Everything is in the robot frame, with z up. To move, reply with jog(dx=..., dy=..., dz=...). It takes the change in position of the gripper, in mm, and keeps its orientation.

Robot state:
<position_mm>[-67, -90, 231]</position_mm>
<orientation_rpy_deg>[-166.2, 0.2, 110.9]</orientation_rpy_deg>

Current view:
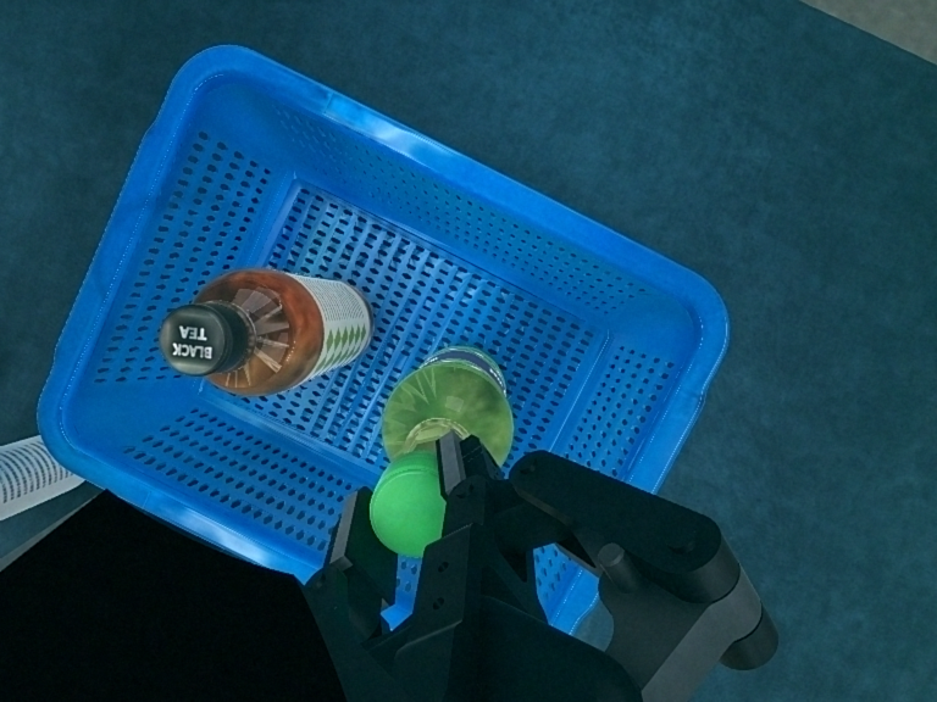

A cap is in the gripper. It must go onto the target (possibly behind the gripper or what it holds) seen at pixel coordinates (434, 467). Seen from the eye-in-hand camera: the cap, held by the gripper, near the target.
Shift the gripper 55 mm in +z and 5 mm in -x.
jog(dx=-5, dy=0, dz=55)
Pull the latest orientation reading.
[-166.2, 0.2, 110.9]
